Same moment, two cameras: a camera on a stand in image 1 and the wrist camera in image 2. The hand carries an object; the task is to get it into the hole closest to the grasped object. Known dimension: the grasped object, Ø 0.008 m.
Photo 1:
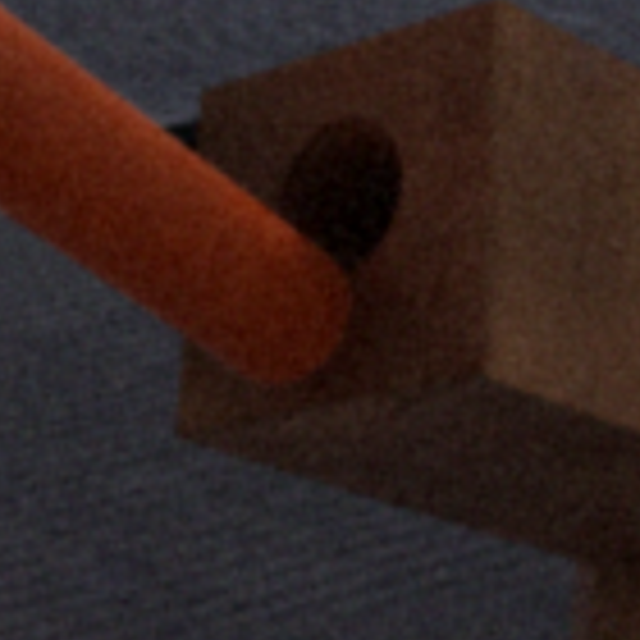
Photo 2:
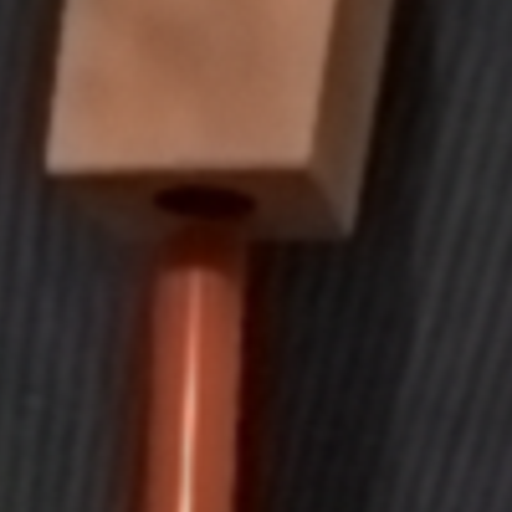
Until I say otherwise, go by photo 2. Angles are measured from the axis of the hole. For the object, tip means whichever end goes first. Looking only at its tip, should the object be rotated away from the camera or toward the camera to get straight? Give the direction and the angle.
Toward the camera, 10°

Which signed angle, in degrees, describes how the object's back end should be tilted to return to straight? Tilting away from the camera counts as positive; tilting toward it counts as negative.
+10°

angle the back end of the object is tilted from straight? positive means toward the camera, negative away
+10°

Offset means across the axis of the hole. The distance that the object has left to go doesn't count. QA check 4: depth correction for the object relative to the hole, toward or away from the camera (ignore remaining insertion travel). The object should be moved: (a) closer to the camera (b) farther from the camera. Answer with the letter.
a

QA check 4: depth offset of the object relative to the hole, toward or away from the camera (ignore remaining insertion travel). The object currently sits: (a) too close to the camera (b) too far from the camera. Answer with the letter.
b

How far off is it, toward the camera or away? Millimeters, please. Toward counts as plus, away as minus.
-7 mm

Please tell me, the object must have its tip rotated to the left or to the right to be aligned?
To the right.

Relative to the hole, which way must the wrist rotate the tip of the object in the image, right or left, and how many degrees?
Right, 6 degrees

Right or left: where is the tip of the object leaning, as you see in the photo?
left
